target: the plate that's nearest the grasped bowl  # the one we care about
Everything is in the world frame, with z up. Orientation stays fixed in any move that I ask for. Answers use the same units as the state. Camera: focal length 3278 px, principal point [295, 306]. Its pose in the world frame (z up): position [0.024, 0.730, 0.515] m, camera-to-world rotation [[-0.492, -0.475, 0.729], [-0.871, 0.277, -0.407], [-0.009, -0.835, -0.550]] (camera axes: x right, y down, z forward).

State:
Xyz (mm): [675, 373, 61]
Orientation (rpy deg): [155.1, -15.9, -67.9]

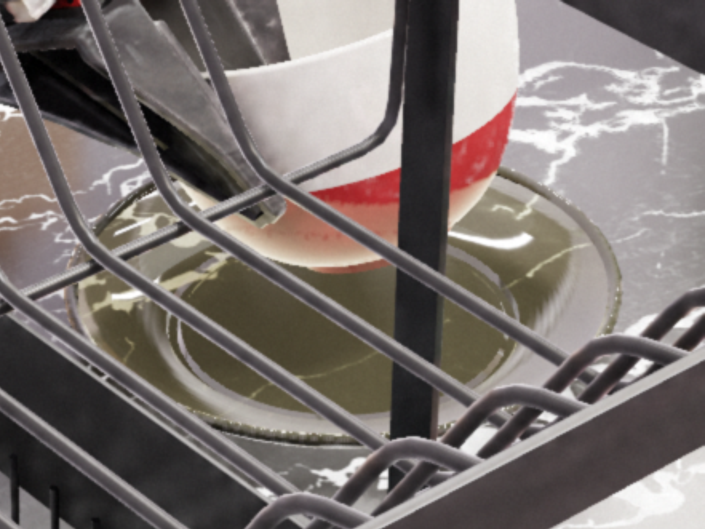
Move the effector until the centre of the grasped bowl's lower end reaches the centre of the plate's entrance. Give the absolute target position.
[677, 383, 51]
